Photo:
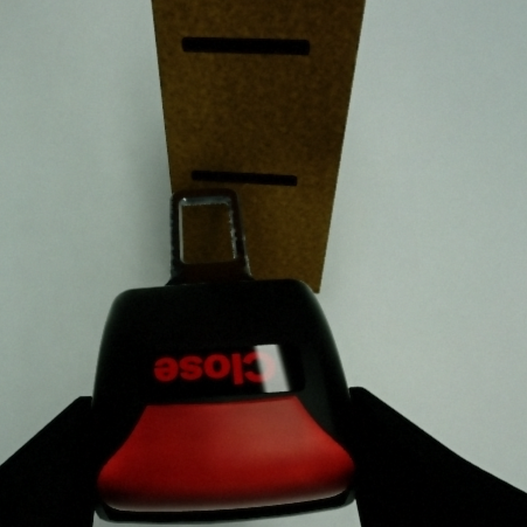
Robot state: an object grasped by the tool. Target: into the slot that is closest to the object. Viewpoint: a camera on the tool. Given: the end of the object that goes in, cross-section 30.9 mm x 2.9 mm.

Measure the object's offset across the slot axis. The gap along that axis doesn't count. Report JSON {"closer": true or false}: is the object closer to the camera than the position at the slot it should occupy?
{"closer": true}

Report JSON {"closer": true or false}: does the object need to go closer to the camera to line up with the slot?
{"closer": false}

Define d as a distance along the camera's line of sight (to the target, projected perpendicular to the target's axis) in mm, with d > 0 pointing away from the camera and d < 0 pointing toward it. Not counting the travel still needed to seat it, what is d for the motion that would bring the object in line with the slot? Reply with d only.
1

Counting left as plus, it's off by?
11 mm

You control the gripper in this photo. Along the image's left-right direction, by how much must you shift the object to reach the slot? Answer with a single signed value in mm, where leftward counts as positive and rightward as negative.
-11 mm

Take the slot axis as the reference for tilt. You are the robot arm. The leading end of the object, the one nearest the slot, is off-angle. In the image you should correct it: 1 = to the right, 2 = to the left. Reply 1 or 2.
1

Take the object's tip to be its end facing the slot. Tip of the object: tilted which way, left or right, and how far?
11° to the left

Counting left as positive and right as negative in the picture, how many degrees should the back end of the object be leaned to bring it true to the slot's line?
11°
